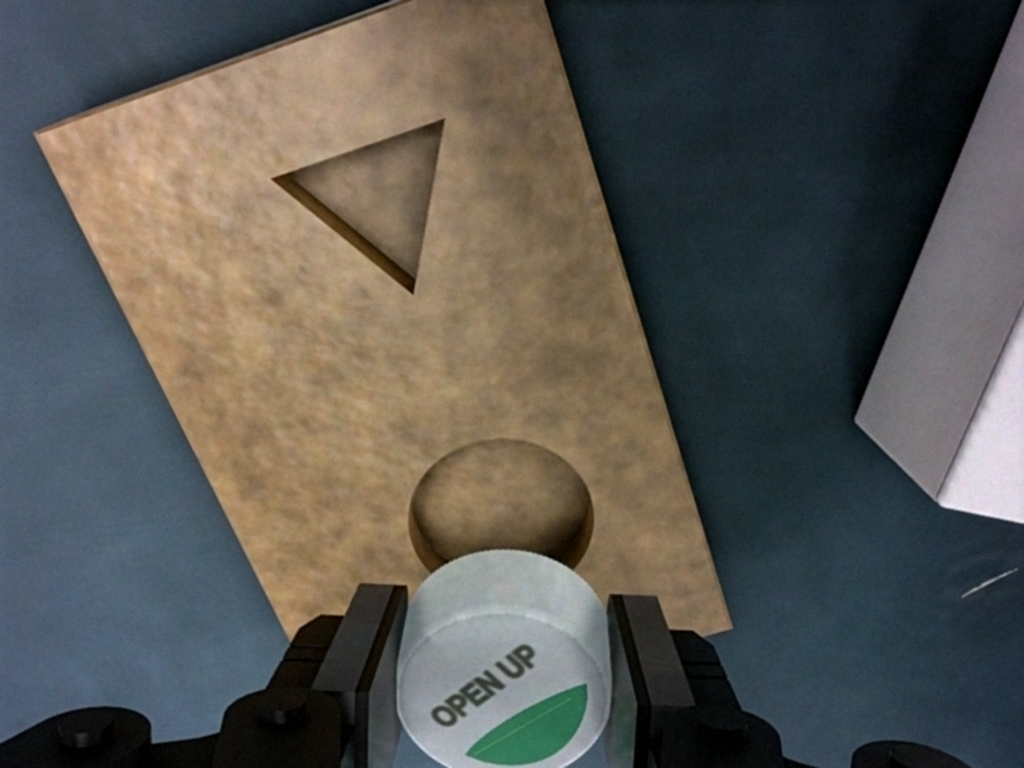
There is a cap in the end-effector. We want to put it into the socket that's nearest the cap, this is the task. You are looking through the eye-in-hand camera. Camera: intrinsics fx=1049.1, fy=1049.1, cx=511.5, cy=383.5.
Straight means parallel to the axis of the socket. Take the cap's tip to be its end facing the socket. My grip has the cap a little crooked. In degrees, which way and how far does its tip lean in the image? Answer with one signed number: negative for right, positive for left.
-4°
